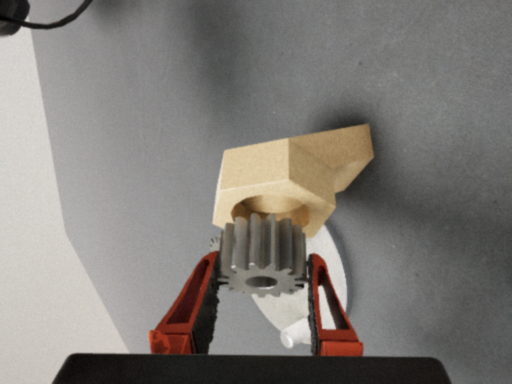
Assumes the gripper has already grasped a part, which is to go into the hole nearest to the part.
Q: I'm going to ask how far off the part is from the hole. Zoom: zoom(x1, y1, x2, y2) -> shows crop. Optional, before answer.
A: zoom(200, 160, 360, 320)
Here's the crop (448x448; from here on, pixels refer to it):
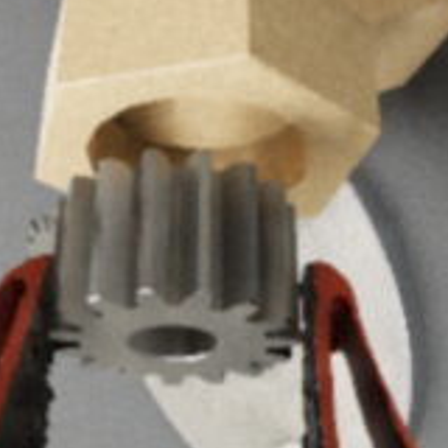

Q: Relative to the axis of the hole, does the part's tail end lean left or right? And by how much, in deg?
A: 0°

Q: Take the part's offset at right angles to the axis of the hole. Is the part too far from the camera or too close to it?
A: Too close to the camera, by 4.4 mm.

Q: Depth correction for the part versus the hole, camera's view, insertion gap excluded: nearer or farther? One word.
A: farther
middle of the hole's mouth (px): [199, 158]
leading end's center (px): [176, 209]
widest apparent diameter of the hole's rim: 228 px
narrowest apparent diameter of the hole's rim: 114 px
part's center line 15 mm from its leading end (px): [174, 286]
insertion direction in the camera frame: [0.04, -0.83, 0.56]
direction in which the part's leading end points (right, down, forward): [0.04, -0.82, 0.57]
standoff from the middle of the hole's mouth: 1.33 cm
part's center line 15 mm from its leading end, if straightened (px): [173, 286]
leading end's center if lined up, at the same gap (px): [197, 221]
